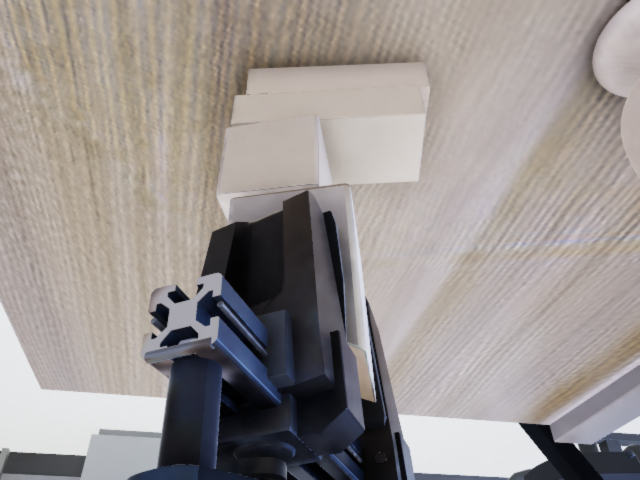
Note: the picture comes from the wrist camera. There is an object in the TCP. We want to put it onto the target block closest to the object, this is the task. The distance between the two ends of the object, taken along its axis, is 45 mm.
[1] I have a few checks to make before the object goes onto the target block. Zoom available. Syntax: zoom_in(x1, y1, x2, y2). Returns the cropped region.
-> zoom_in(190, 50, 450, 310)
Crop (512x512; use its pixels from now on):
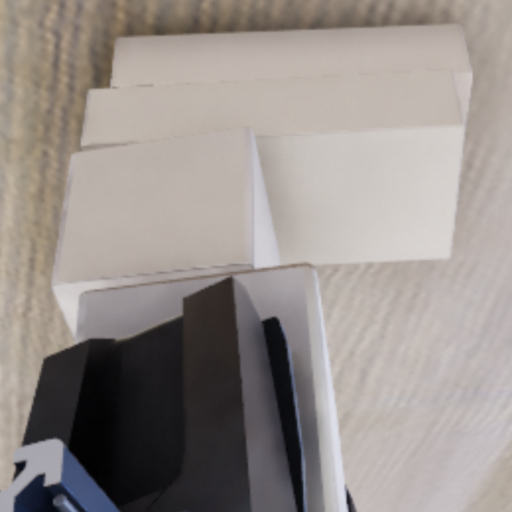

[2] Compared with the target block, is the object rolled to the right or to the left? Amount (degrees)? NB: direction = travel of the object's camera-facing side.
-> Right, 1 degree

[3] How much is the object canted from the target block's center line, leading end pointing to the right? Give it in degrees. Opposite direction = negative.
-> -1

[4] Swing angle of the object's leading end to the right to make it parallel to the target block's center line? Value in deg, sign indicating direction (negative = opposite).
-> 1

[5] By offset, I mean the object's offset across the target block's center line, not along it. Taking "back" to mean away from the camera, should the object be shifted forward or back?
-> back

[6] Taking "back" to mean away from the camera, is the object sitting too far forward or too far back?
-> too far forward

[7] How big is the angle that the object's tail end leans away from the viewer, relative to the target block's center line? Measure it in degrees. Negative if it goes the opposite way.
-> -1

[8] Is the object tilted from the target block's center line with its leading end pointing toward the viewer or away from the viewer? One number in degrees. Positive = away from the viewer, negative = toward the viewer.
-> 1

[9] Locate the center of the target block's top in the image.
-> (174, 343)

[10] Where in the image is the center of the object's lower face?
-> (213, 353)

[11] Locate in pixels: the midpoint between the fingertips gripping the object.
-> (224, 427)

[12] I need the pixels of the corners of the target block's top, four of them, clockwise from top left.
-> (48, 284), (254, 259), (284, 395), (106, 414)

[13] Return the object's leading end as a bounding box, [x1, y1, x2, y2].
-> [71, 256, 336, 433]

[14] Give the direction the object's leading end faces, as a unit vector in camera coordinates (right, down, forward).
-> [-0.03, -0.76, 0.64]

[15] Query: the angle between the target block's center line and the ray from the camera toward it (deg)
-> 50 degrees

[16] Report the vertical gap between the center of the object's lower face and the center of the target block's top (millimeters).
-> 11.6 mm

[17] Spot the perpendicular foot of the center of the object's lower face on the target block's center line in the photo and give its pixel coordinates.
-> (171, 405)

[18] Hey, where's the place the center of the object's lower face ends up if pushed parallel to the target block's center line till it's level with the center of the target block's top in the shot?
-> (214, 290)
